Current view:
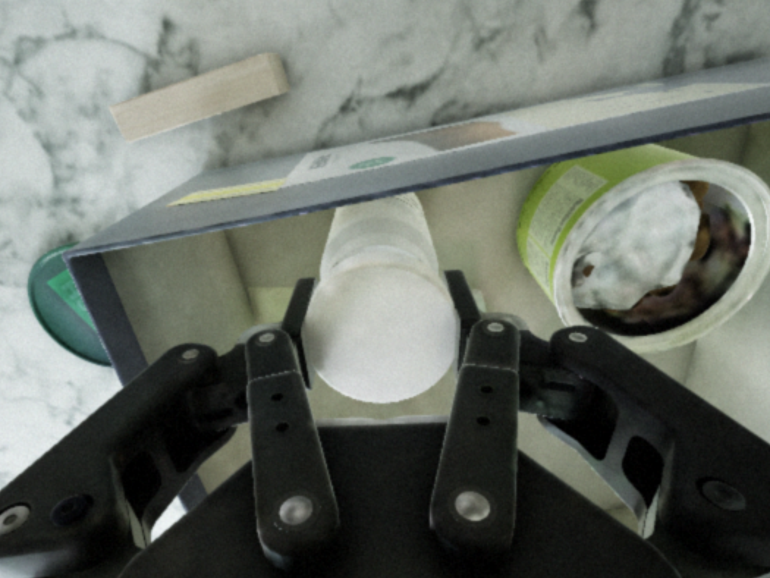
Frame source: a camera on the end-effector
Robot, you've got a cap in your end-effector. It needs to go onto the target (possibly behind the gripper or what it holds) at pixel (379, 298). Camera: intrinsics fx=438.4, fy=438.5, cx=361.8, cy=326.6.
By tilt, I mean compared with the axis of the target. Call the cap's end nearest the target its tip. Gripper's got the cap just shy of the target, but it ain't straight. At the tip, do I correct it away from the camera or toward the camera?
Toward

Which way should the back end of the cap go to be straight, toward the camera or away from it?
Away from the camera, by 6°.
